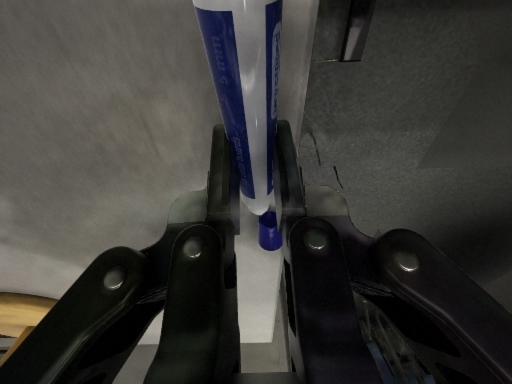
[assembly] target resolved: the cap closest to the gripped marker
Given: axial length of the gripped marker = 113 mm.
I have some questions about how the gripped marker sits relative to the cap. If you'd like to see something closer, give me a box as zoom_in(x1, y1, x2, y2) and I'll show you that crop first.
zoom_in(220, 170, 320, 270)
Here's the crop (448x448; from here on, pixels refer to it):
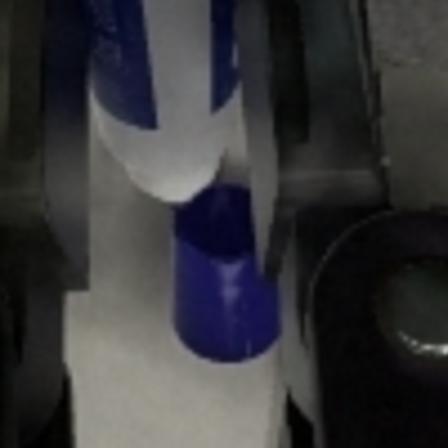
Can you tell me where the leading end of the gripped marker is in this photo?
(178, 202)
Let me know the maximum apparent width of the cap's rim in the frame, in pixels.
91 px
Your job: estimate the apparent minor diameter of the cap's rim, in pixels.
67 px
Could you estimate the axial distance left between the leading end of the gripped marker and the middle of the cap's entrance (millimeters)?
4.6 mm
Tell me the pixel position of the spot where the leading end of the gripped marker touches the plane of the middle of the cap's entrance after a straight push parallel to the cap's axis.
(180, 223)
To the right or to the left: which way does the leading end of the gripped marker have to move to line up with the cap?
Right
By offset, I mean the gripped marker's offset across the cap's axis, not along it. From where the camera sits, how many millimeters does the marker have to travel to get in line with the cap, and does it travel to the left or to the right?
6.6 mm, to the right
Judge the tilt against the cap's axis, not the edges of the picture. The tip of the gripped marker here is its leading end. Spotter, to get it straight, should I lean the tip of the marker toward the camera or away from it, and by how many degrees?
Toward the camera, 18°
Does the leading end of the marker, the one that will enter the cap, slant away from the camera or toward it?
away
